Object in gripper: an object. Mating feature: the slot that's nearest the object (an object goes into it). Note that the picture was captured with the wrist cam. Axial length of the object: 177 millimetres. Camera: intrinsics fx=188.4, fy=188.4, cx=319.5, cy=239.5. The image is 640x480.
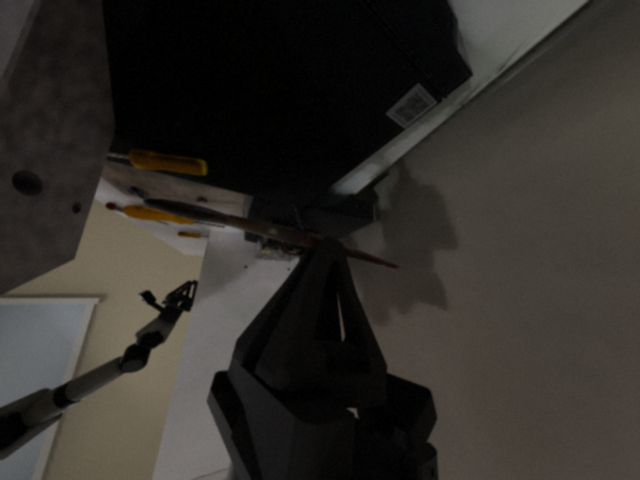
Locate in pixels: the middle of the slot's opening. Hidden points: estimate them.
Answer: (29, 184)
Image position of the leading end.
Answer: (143, 200)
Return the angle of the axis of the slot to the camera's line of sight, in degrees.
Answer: 77°
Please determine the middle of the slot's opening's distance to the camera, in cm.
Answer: 9.9 cm
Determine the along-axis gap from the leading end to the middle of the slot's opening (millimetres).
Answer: 23.2 mm
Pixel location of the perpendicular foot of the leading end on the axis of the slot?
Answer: (140, 209)
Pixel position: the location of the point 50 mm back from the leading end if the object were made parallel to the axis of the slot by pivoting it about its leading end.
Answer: (261, 231)
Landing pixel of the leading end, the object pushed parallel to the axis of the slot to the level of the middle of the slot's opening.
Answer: (36, 173)
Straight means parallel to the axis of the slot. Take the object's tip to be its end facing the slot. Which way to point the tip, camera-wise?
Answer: Toward the camera.
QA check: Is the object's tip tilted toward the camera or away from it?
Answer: The tip is tilted 9° away from the camera.
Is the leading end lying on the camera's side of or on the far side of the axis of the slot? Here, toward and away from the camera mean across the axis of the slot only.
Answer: Far side
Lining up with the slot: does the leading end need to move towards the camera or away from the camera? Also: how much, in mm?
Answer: Towards, 2.7 mm
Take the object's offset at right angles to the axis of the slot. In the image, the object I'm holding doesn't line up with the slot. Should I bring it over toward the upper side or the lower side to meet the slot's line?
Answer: lower
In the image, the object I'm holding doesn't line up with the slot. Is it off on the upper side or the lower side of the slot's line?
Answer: upper
